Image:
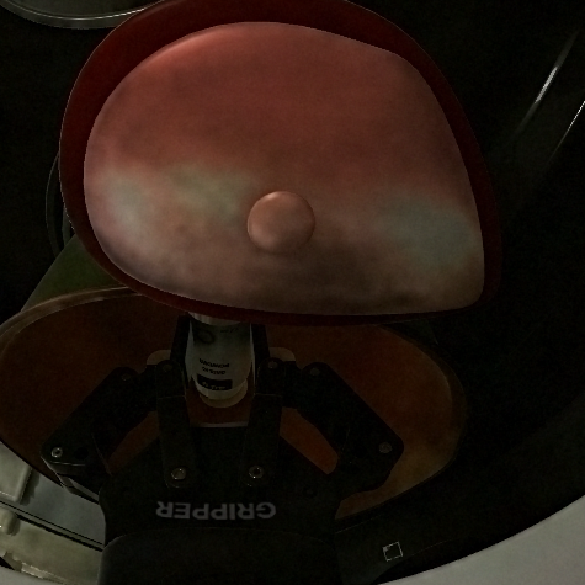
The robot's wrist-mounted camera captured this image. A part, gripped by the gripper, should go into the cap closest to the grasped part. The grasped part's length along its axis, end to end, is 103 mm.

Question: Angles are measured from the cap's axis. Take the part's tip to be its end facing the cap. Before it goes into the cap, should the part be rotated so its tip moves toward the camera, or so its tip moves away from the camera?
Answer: It should be rotated so its tip moves toward the camera.
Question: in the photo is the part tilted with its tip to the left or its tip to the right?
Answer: left
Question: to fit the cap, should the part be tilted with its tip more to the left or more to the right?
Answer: right
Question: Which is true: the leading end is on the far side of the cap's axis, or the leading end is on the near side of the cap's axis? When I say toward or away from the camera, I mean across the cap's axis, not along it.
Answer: near side
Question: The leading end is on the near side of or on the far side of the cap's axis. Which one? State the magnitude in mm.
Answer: near side, 5 mm
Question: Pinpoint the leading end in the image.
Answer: (219, 378)
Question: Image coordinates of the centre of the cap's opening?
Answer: (220, 378)
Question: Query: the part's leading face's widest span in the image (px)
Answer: 48 px
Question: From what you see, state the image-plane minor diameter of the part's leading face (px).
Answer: 41 px
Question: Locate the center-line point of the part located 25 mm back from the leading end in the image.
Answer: (219, 360)
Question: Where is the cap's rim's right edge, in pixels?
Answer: (245, 371)
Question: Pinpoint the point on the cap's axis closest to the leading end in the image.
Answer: (218, 373)
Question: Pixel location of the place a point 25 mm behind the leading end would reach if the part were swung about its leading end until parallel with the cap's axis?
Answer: (213, 356)
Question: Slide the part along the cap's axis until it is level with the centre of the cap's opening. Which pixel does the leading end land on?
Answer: (221, 383)
